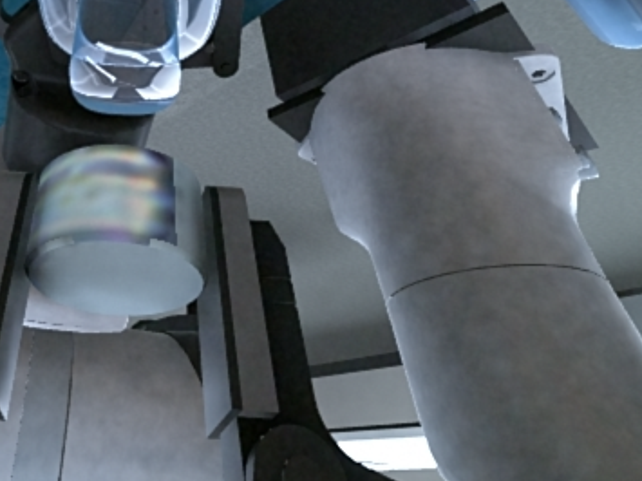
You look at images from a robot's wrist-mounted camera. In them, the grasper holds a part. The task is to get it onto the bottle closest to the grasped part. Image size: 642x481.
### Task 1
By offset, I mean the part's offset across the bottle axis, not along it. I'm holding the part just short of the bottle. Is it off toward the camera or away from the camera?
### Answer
It's off away from the camera.
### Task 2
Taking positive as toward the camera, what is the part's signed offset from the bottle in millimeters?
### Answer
-6.8 mm
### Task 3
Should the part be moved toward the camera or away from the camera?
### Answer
toward the camera
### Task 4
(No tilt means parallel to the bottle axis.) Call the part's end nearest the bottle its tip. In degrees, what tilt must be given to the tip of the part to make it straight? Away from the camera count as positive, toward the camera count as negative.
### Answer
-3°
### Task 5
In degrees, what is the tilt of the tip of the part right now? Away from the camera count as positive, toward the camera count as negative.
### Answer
+3°
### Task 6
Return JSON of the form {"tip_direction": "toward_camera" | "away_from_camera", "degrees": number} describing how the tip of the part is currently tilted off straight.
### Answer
{"tip_direction": "away_from_camera", "degrees": 3}
